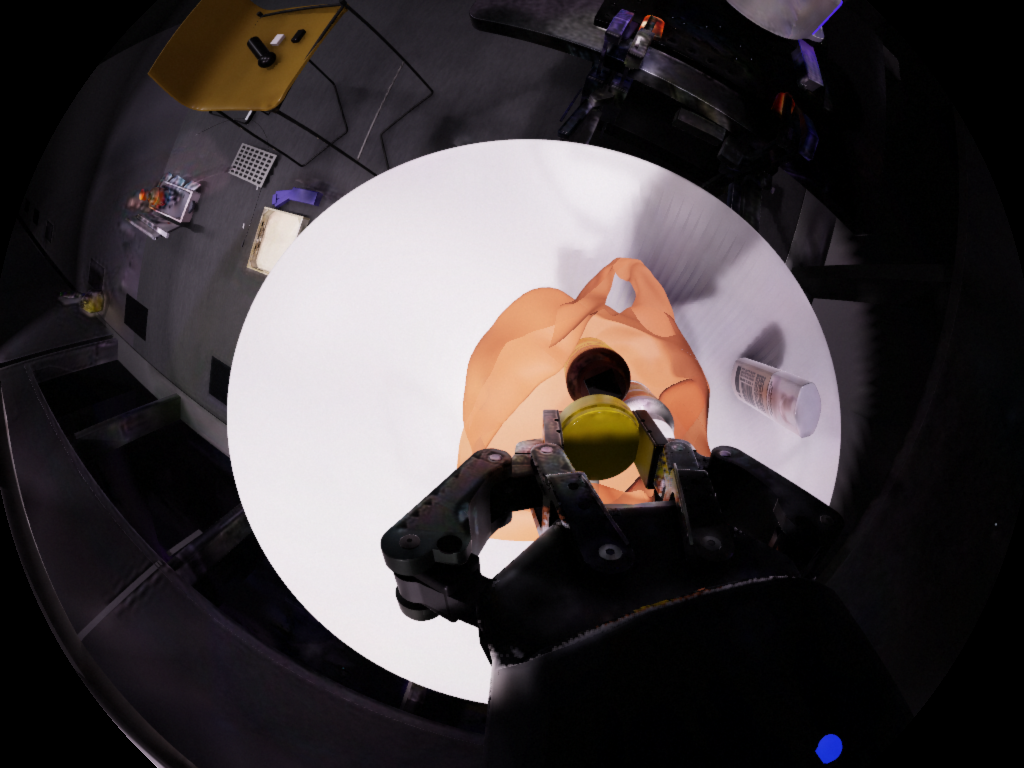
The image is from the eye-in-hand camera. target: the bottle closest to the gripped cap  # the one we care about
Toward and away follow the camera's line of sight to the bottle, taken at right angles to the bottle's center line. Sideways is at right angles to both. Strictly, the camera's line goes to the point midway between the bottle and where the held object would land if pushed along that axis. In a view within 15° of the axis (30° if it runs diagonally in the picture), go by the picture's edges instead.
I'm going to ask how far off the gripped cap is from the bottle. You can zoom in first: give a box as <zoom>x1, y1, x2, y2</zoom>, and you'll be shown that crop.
<zoom>470, 330, 670, 530</zoom>
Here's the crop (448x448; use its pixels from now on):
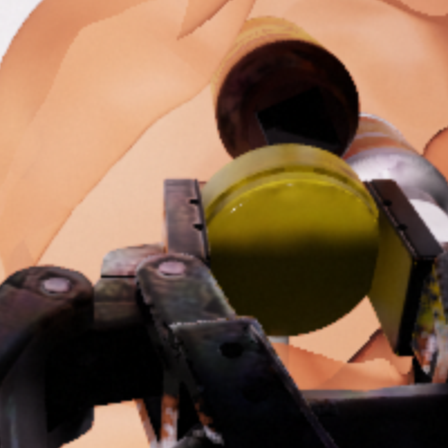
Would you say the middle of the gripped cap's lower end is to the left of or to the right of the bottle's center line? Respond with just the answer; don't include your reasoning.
Left
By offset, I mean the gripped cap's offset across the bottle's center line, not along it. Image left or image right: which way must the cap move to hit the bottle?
Image right
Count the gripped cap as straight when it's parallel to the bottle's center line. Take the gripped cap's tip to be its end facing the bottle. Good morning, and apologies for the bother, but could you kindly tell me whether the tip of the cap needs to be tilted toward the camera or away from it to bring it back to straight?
Away
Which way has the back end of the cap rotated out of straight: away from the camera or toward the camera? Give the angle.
Away from the camera, 12°
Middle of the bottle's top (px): [299, 132]
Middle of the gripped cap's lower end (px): [280, 227]
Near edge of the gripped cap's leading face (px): [245, 153]
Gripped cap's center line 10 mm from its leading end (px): [288, 253]
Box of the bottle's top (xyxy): [248, 81, 349, 181]
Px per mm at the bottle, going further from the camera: 3.1
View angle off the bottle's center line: 16°
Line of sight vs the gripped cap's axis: 34°
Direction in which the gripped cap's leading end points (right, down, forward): [0.05, -0.43, 0.90]
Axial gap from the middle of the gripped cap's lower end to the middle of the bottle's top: 77 mm
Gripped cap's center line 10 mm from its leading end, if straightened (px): [286, 244]
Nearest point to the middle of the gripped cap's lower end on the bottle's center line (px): [347, 219]
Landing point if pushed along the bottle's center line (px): [252, 137]
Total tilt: 12°
